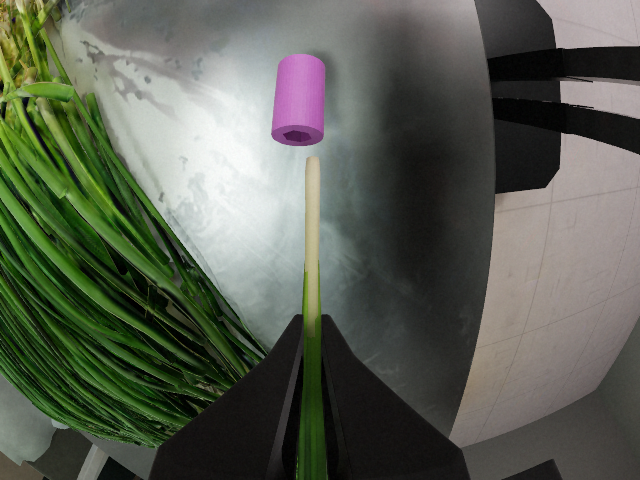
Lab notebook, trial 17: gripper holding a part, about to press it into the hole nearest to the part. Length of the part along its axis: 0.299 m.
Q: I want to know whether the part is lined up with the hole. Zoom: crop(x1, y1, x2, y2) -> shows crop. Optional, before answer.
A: crop(250, 120, 370, 240)
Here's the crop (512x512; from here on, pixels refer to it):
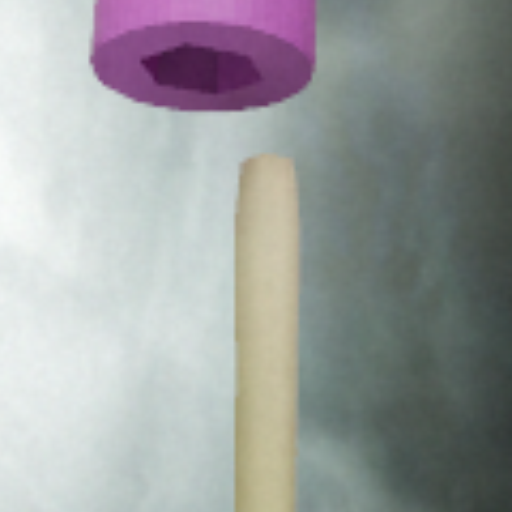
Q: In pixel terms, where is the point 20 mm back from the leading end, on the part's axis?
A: (266, 334)
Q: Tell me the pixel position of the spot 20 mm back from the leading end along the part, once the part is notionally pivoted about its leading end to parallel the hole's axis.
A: (262, 342)
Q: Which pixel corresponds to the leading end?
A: (268, 156)
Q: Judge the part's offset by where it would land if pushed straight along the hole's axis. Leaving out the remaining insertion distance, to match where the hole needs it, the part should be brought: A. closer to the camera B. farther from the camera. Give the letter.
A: A
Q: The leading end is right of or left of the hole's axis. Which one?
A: right
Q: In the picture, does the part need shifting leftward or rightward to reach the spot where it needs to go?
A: It needs shifting leftward.
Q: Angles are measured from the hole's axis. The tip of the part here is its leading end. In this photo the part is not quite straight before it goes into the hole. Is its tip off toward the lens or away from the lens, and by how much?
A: Away from the lens, 8.5°
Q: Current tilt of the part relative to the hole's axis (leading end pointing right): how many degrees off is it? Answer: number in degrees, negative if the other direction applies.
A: -0.9
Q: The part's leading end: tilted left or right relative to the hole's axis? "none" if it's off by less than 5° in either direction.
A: none
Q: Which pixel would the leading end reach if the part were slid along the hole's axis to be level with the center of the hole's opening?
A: (269, 110)
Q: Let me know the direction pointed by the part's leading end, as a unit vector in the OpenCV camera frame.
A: [0.00, -0.98, 0.22]
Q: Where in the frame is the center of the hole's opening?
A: (202, 70)
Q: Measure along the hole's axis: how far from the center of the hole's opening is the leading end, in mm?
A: 5.2 mm
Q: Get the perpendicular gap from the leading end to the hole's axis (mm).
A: 12.0 mm
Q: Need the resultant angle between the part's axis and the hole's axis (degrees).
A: 8.5°
